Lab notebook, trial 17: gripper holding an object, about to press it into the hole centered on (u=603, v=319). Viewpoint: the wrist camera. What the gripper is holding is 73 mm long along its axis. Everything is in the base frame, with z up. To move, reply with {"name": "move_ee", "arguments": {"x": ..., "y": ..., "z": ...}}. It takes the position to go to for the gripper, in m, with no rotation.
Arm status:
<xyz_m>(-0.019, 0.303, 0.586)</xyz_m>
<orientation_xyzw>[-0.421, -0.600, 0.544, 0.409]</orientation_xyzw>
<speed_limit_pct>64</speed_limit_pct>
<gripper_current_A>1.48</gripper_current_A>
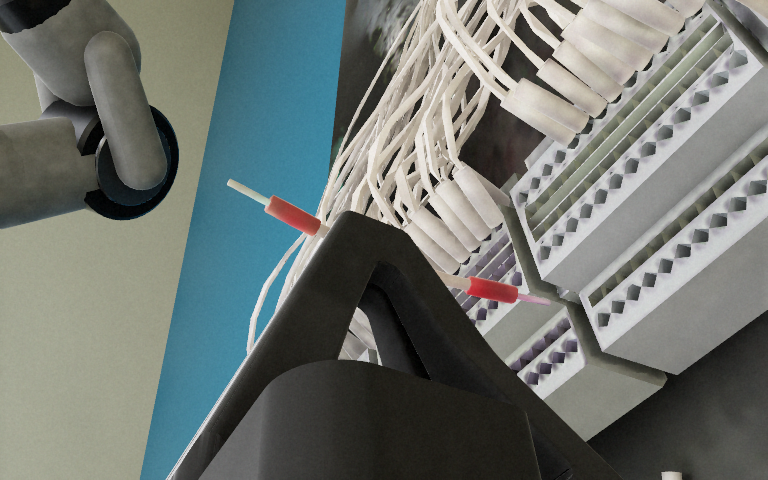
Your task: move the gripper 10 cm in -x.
{"name": "move_ee", "arguments": {"x": -0.119, "y": 0.303, "z": 0.586}}
